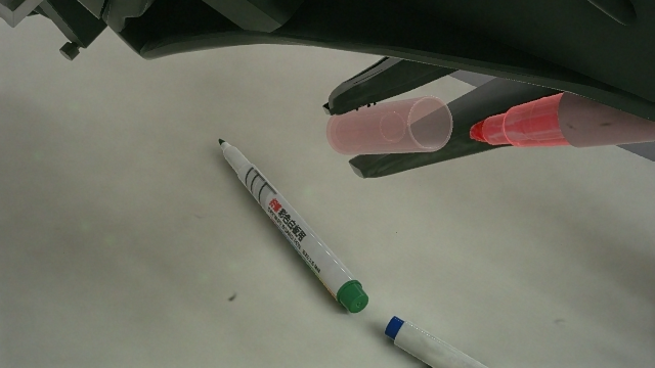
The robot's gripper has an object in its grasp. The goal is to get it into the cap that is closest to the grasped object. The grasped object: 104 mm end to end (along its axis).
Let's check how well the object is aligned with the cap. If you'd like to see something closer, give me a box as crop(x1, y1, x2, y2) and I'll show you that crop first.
crop(350, 0, 570, 220)
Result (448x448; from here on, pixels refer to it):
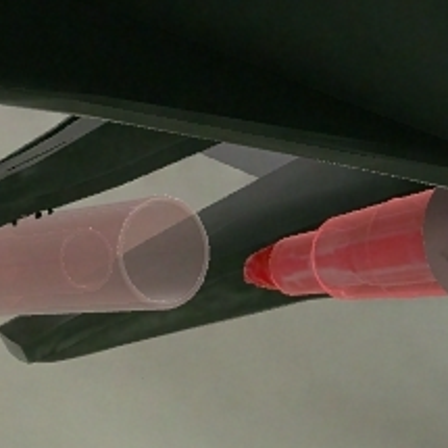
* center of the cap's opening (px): [164, 252]
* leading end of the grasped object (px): [246, 270]
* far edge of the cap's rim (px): [203, 249]
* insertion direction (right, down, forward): [-0.43, -0.04, 0.90]
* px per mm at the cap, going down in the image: 9.1
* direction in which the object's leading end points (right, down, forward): [-0.50, 0.04, 0.87]
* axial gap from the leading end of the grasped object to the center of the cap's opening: 4.9 mm
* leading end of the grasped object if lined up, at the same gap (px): [191, 249]
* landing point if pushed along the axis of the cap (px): [217, 272]
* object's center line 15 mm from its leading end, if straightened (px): [349, 264]
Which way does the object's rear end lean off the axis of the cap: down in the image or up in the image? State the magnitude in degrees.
4° up
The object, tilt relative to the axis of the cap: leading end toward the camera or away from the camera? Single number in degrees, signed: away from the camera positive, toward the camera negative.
-5
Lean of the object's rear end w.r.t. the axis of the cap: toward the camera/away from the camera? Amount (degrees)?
5° away
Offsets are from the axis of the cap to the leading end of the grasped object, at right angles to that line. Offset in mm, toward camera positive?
-7.2 mm
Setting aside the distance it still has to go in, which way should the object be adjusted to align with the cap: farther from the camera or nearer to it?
Nearer
